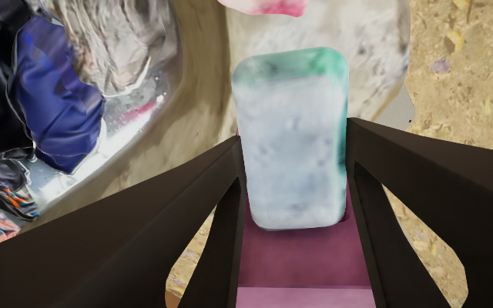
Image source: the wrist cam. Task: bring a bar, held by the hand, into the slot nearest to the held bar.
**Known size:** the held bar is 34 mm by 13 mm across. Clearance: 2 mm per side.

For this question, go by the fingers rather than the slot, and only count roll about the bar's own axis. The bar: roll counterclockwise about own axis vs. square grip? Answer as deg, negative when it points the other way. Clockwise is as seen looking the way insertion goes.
5.3
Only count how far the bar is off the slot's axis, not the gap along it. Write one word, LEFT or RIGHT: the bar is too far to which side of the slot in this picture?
LEFT
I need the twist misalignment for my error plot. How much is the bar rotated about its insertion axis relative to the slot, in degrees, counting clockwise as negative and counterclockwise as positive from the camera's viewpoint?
4.7°
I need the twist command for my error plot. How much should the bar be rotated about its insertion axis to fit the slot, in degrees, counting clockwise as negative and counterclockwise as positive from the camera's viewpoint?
-4.7°
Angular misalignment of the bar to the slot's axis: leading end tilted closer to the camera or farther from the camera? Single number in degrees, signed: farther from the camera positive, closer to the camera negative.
-12.3
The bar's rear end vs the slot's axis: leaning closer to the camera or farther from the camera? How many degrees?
12.3° farther
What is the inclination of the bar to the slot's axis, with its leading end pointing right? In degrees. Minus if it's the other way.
1.5
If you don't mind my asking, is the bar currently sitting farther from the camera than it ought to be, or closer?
closer
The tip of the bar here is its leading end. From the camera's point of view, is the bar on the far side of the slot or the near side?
The near side
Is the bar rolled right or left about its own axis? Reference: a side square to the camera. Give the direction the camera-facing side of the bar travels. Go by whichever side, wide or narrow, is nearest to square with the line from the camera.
Right
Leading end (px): (297, 222)
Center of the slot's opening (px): (300, 206)
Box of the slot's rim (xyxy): [254, 190, 350, 223]
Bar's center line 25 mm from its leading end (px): (294, 164)
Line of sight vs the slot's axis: 40.9°
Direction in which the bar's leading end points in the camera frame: [0.13, 0.89, 0.43]
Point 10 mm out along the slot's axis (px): (300, 189)
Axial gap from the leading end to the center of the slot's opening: 2 mm
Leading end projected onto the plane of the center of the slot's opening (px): (298, 225)
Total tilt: 12.4°
